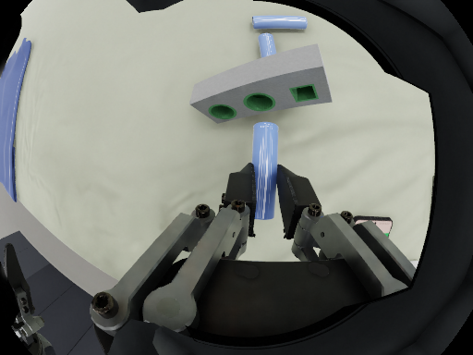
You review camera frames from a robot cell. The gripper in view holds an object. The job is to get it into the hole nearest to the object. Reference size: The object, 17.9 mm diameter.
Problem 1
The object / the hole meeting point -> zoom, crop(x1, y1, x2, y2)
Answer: crop(160, 70, 340, 250)
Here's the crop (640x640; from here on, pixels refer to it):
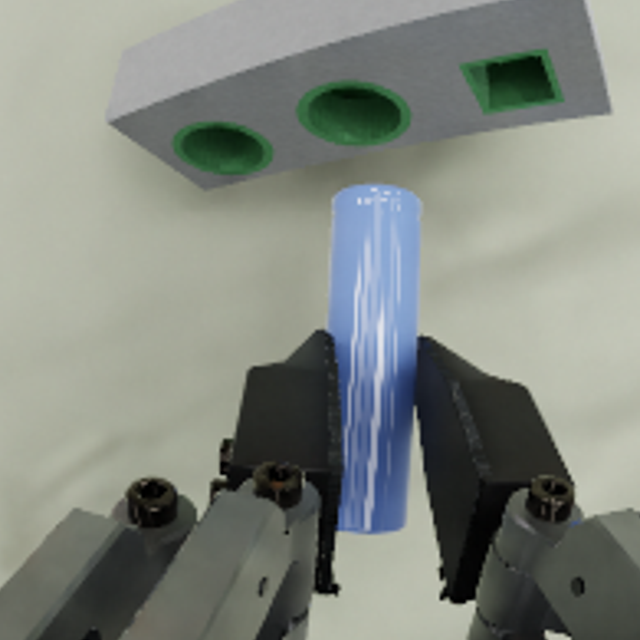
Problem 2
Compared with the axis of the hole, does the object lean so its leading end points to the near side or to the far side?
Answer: near side
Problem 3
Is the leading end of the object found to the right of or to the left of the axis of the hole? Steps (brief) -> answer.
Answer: Leading end at [377, 197], hole at [354, 115]
Gap along the axis ≈ 19.8 mm
Pushed straight in, it lands at [380, 117]
Its miss has a component of 26.1 px right
Scale that way ≈ 4.67 px/mm
Offset = 26.1 / 4.67 = 5.6 mm
=> right
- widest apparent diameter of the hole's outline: 94 px
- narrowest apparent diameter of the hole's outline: 53 px
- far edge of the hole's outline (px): [353, 141]
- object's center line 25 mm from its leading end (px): [372, 320]
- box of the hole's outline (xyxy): [307, 87, 401, 141]
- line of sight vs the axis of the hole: 55°
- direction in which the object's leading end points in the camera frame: [0.06, -1.00, 0.04]
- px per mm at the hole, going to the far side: 2.6
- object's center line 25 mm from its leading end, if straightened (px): [370, 314]
